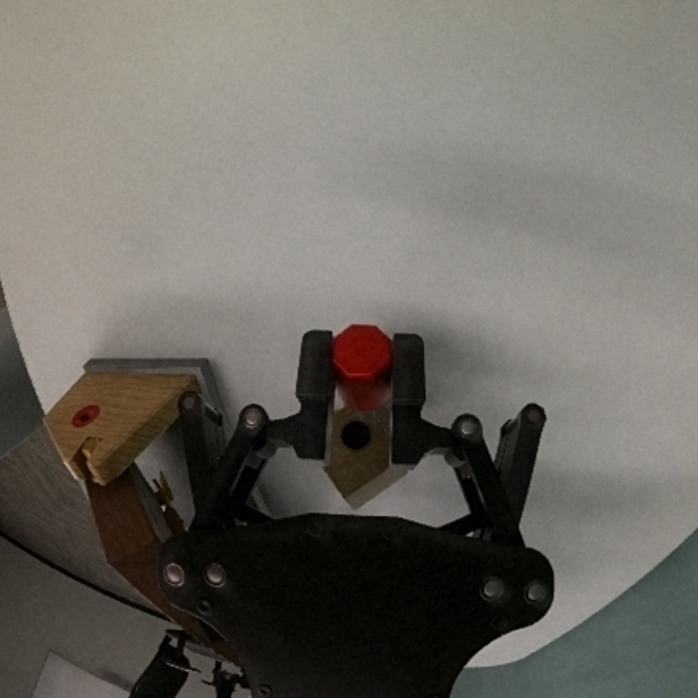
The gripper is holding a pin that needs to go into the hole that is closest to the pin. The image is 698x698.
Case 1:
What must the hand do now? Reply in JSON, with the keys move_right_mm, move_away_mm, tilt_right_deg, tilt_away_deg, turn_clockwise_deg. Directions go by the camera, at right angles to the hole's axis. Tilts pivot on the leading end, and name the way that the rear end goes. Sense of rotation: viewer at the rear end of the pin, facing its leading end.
{"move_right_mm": -6.3, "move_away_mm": -2.4, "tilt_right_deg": -3, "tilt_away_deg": 8, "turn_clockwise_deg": 0}

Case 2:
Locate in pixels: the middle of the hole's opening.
[355, 434]

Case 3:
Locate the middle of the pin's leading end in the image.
[365, 413]

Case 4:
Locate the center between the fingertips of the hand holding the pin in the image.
[363, 339]

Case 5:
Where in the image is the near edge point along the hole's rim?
[360, 448]

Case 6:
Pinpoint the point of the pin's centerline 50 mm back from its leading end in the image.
[362, 357]

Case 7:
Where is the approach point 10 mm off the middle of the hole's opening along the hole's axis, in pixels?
[352, 425]

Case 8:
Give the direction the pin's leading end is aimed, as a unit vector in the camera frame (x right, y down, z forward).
[-0.02, 0.46, 0.89]

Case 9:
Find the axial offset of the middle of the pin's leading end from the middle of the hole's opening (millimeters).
12 mm

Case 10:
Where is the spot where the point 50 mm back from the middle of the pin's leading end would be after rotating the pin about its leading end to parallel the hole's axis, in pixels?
[344, 340]

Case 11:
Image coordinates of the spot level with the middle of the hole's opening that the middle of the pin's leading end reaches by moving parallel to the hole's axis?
[368, 424]
